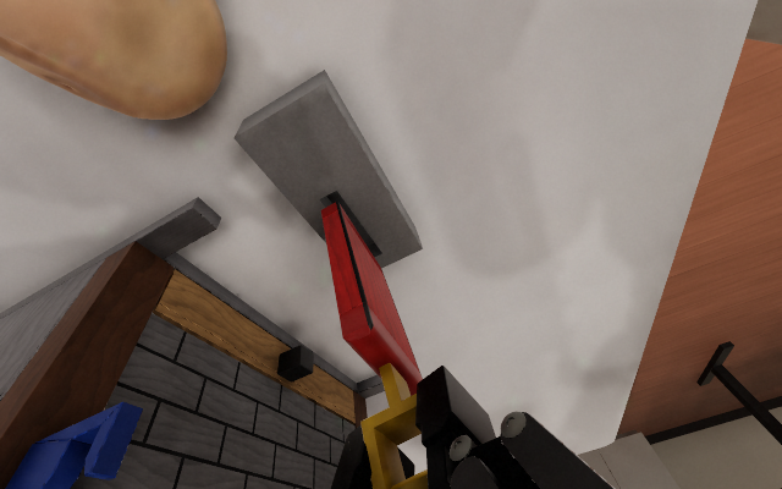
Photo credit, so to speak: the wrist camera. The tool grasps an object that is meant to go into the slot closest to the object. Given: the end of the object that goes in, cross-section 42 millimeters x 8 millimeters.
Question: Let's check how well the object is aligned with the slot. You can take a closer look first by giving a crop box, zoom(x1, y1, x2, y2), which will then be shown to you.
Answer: zoom(110, 49, 550, 489)
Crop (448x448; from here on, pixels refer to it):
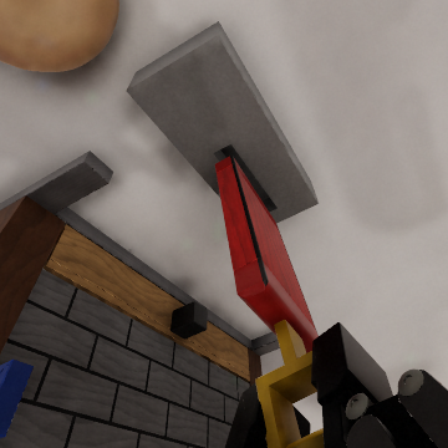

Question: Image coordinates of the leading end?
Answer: (247, 195)

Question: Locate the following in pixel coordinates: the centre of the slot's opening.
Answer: (248, 183)

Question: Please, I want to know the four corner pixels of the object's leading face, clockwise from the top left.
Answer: (214, 163), (231, 153), (276, 222), (261, 230)

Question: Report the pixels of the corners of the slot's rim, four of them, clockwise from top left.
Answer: (213, 153), (230, 144), (277, 208), (262, 215)

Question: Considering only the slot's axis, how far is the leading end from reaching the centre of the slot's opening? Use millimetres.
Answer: 8.8 mm

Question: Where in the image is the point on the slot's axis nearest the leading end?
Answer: (249, 195)

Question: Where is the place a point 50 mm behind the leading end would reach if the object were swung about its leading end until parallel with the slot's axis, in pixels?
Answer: (258, 293)

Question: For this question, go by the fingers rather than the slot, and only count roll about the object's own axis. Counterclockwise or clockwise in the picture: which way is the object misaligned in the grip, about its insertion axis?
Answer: clockwise

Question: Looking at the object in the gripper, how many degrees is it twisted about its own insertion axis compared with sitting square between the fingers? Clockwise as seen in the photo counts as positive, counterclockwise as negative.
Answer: 15°

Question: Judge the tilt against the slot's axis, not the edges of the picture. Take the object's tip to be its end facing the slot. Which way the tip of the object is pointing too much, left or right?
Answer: It points too much to the left.

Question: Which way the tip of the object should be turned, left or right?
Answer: It should be turned to the right.

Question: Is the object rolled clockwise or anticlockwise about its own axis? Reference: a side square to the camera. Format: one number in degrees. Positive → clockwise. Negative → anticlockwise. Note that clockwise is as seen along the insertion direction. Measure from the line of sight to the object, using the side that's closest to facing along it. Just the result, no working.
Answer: -15

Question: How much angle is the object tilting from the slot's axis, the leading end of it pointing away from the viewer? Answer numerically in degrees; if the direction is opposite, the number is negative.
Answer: 5

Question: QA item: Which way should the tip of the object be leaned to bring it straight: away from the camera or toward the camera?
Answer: The tip should be leaned 5° toward the camera.

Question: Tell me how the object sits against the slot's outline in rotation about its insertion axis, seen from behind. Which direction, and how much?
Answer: Clockwise, 3 degrees

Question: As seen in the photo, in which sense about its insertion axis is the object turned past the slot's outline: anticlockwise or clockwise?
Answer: clockwise
